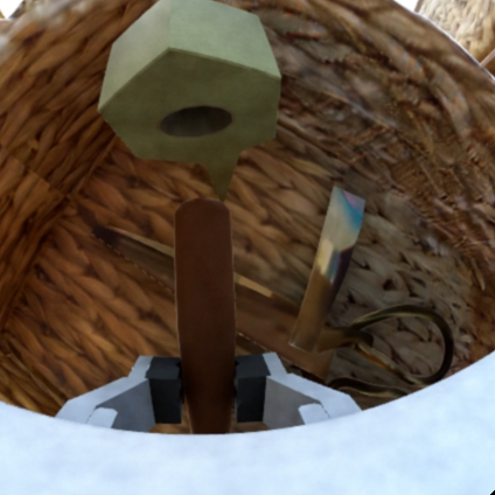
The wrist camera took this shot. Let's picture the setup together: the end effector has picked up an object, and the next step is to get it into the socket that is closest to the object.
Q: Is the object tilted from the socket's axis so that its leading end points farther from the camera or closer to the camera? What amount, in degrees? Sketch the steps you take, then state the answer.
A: If it were straight, the object would be seen about 69° from end-on
It's seen about 84° from end-on
Its back end leans 84 - 69 = 15° farther from the camera, so its leading end points closer to the camera
Answer: Closer, 15°
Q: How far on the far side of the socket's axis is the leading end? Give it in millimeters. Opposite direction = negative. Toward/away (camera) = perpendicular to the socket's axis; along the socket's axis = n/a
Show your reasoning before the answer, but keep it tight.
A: Leading end at (201, 199), socket at (195, 122)
Gap along the axis ≈ 24.7 mm
Pushed straight in, it lands at (196, 130)
Its miss has a component of 7.9 px farther from the camera
Scale that way ≈ 1.81 px/mm
Offset = 7.9 / 1.81 = 4.4 mm
Answer: 4.4
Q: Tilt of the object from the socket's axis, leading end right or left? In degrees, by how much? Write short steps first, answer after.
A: Leading end at (201, 199)
50 mm back along its center line: (207, 359)
If it were straight, that would be at (212, 376)
The difference has a component of 5.0 px left
At about 3.38 px/mm, that's 5.0 / 3.38 = 1.5 mm
Its back end leans asin(1.5 / 50) = 2° that way, so its leading end points right
Answer: Right, 2°
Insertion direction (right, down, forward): [-0.07, -0.97, 0.22]
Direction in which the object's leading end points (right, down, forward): [-0.03, -1.00, -0.04]
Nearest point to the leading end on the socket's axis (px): (199, 194)
